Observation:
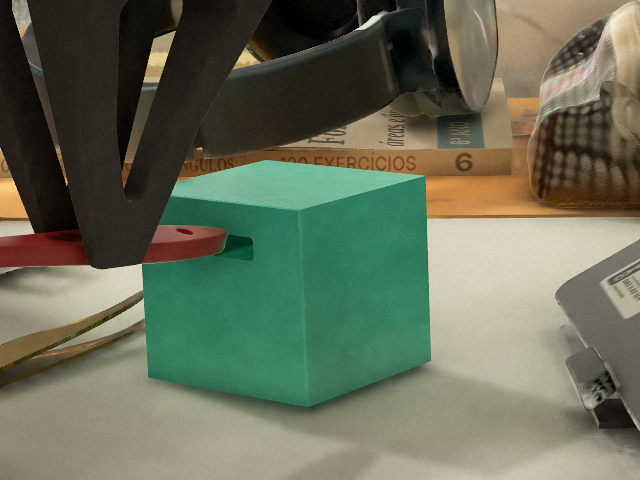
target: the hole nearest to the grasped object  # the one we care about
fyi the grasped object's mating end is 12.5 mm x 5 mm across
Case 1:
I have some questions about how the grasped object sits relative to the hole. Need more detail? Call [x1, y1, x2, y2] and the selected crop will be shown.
[120, 150, 280, 310]
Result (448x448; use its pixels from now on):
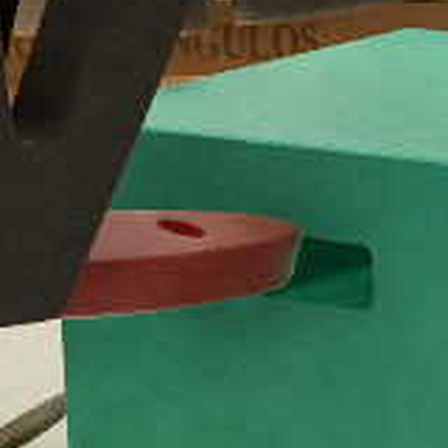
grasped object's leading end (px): [289, 250]
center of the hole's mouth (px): [314, 271]
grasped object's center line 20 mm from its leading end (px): [128, 259]
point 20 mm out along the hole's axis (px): [154, 316]
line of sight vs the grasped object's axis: 41 degrees
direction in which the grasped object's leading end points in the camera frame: [0.62, -0.04, 0.78]
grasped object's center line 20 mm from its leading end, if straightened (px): [127, 294]
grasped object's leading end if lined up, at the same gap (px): [294, 276]
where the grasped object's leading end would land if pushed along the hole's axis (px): [309, 244]
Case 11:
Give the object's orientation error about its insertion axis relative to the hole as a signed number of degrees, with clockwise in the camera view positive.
14°
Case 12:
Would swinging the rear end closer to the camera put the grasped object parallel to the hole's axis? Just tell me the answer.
no
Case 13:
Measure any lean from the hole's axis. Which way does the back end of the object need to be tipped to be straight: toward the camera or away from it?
The back end needs to be tipped away from the camera.
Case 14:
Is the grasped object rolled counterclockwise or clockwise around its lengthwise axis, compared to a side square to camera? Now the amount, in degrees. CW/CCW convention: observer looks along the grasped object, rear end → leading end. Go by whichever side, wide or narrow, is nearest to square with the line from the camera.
clockwise, 22 degrees
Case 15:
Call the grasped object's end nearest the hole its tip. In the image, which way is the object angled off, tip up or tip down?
Tip down
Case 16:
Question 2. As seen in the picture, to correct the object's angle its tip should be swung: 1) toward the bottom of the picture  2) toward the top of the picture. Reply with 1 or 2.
2
